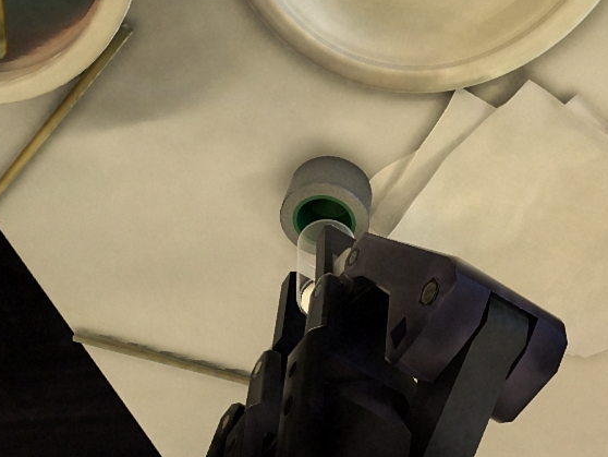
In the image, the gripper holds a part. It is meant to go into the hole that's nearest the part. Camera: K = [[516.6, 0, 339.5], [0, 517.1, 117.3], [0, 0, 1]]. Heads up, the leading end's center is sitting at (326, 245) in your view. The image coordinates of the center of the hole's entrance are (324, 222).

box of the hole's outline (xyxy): [296, 198, 351, 244]
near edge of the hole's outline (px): (328, 199)
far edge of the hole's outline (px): (319, 243)
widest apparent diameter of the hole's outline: 56 px
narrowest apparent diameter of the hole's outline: 45 px
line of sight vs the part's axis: 32°
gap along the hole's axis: 21.6 mm
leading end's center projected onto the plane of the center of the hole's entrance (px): (333, 213)

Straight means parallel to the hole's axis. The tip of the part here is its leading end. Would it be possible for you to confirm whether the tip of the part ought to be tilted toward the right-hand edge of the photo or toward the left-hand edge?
It ought to be tilted toward the right-hand edge.

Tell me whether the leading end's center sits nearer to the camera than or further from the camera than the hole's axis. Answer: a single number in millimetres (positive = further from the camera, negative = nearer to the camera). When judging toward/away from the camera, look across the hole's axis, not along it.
-5.5

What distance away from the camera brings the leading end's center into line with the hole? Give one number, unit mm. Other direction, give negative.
5.5

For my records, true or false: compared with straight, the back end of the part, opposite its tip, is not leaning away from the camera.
True

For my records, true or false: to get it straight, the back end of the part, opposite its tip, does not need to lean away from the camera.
False
